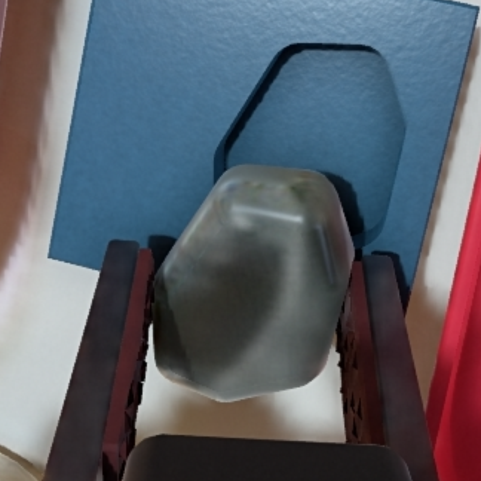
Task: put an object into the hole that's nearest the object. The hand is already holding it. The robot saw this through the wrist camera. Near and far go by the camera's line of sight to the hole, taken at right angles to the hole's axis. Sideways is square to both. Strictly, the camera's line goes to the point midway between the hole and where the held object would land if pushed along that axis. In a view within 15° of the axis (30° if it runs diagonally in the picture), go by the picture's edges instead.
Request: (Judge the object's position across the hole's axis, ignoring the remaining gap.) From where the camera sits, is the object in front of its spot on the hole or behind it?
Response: behind
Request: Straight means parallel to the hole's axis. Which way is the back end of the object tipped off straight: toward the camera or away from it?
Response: The back end is tipped away from the camera.
